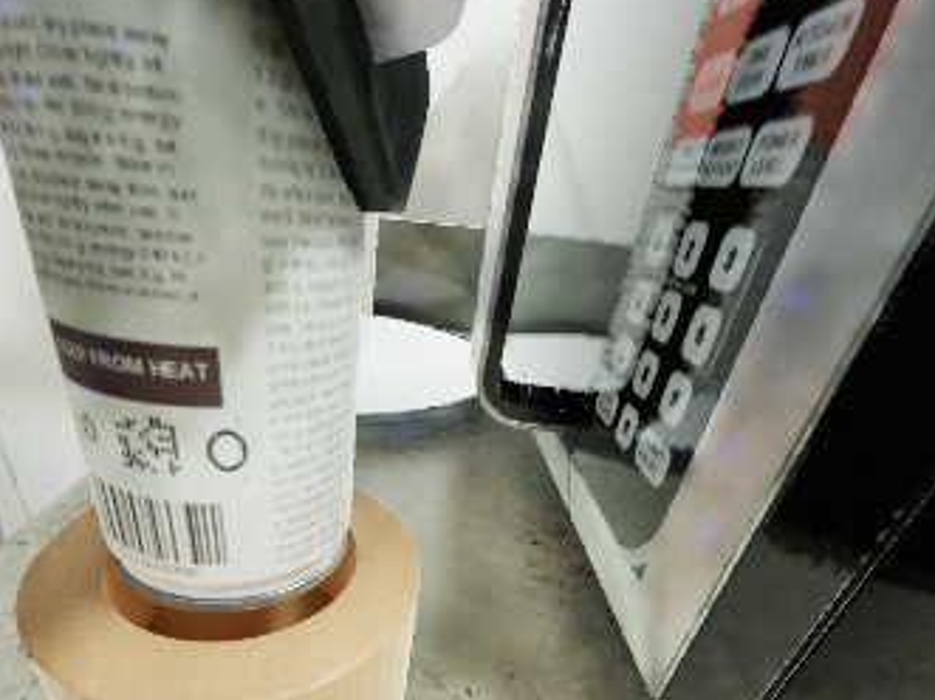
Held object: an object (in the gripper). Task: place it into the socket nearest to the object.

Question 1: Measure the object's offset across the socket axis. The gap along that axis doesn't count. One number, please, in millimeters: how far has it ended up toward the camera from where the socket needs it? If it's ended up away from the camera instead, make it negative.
-3.2 mm
